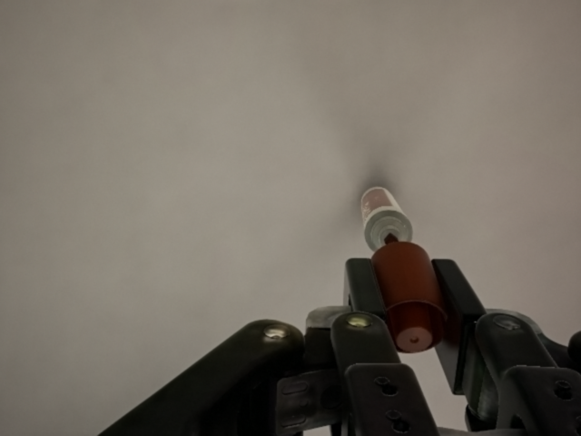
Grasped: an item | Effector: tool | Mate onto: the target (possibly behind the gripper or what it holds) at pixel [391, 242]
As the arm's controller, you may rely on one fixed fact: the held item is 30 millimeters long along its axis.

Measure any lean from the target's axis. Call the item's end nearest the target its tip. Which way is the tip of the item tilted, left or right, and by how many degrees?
Left, 3 degrees
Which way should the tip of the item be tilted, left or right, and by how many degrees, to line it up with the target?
Right, 3 degrees
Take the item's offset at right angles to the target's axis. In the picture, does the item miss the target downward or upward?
It misses downward in the picture.
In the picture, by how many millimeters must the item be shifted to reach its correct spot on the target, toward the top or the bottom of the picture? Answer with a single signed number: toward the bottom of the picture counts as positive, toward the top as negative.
-1.6 mm
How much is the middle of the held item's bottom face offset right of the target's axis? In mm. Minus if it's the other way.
0.3
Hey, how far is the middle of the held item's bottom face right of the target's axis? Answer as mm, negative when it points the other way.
0.3
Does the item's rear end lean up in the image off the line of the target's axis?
no
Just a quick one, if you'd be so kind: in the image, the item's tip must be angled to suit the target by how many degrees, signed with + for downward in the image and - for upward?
+25°
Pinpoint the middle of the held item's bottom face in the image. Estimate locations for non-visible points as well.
(399, 265)
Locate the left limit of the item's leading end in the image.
(368, 265)
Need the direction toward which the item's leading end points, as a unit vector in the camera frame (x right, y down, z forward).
[0.03, -0.55, 0.83]
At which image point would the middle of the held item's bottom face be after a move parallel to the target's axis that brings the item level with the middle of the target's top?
(392, 247)
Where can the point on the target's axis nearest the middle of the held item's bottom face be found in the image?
(398, 260)
